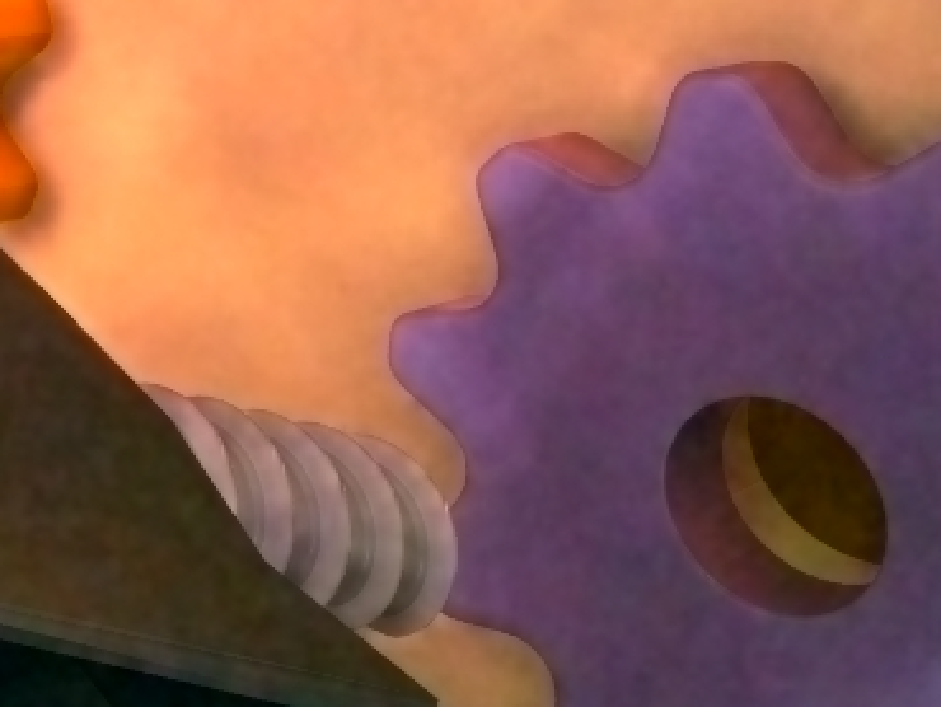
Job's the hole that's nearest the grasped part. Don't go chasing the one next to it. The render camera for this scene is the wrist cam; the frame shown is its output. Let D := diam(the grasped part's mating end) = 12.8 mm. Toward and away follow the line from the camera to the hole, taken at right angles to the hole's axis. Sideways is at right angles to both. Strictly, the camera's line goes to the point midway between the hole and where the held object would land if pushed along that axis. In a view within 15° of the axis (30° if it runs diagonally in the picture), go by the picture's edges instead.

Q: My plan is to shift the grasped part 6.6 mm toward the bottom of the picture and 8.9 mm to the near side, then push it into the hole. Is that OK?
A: Not yet. Tilt the grasped part's rear end 24° toward the bottom of the picture and 4° to the near side, pivoting on its leading end. Then make that move, and guide it straight in.

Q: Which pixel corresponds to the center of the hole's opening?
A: (770, 505)

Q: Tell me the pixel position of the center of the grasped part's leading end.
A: (397, 540)

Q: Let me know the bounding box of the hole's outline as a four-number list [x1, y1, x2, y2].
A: [665, 397, 883, 616]

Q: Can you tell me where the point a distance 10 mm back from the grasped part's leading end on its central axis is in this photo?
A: (267, 512)

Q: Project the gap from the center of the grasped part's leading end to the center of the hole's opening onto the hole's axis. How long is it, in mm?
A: 24.1 mm

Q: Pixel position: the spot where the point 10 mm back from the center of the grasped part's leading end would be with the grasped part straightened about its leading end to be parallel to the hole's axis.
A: (300, 580)

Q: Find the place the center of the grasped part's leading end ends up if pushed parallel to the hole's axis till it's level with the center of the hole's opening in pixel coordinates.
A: (597, 459)
